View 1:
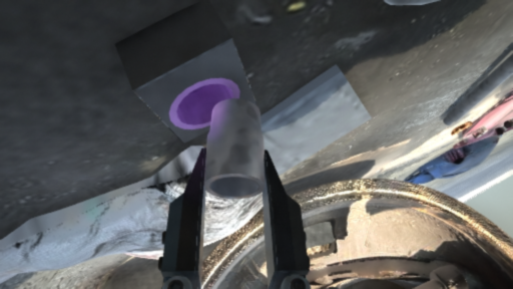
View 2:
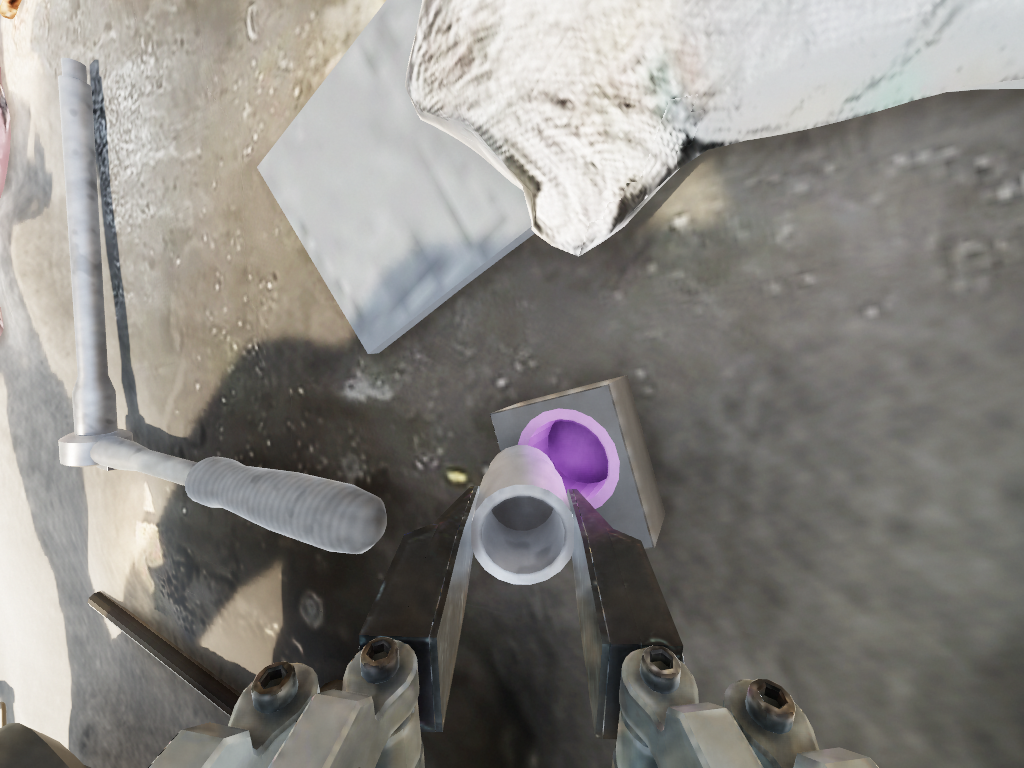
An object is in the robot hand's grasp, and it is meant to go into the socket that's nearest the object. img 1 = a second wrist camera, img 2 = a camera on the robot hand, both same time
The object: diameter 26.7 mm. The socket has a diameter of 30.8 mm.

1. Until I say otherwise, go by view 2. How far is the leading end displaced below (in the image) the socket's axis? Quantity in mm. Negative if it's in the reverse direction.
3.7
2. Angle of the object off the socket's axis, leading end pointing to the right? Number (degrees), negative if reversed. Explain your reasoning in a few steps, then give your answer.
Leading end at [521, 478]
30 mm back along its center line: [522, 517]
If it were straight, that would be at [476, 512]
The difference has a component of 41.9 px to the right
At about 3.25 px/mm, that's 41.9 / 3.25 = 12.9 mm
Its back end leans asin(12.9 / 30) = 25° that way, so its leading end points to the left
Final answer: -25
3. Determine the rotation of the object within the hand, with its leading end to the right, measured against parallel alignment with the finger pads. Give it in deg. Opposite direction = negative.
-1
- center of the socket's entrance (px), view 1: [205, 105]
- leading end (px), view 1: [236, 113]
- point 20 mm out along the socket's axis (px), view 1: [221, 135]
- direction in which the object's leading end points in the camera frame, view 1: [-0.01, -0.85, 0.52]
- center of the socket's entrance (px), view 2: [565, 461]
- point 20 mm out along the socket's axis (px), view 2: [544, 479]
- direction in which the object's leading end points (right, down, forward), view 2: [0.01, -0.14, 0.99]
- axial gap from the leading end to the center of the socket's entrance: 13.0 mm
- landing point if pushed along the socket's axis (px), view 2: [536, 467]
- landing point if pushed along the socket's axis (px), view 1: [225, 94]
